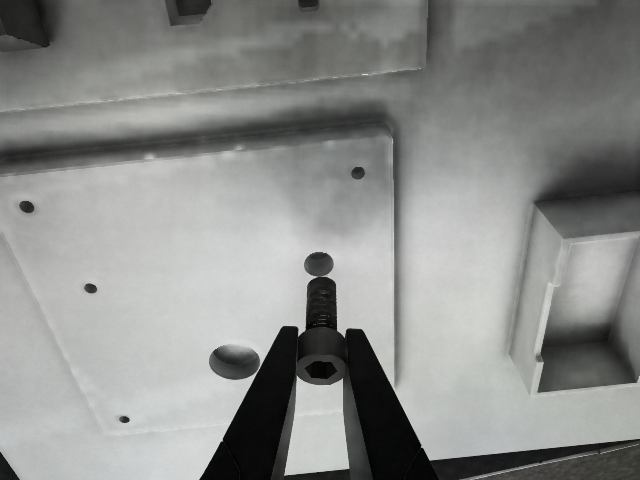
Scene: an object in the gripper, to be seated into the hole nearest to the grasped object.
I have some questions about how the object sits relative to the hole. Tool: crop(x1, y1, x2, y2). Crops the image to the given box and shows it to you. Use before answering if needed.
crop(270, 190, 460, 380)
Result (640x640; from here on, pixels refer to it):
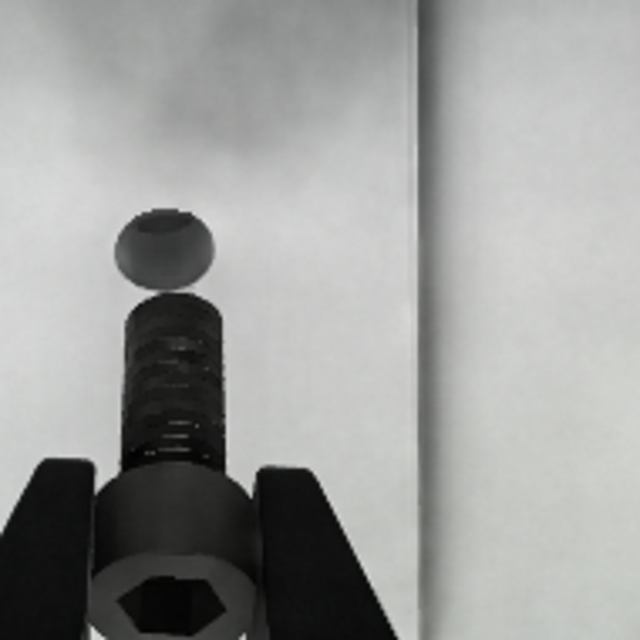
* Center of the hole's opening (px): (165, 251)
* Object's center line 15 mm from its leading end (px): (172, 461)
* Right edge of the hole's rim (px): (214, 246)
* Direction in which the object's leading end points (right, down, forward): [0.01, -0.64, 0.77]
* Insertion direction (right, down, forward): [-0.06, -0.55, 0.83]
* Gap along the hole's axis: 12.9 mm
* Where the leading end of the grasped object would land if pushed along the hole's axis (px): (165, 233)
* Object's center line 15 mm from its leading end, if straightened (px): (185, 446)

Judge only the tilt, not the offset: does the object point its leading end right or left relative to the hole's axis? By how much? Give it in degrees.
4° right

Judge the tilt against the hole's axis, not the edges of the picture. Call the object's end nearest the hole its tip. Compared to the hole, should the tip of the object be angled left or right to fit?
Left.

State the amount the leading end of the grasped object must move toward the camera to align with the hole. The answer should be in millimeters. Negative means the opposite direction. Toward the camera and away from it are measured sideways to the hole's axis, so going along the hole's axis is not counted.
-1.9

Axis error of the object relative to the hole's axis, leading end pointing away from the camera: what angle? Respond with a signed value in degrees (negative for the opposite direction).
-6
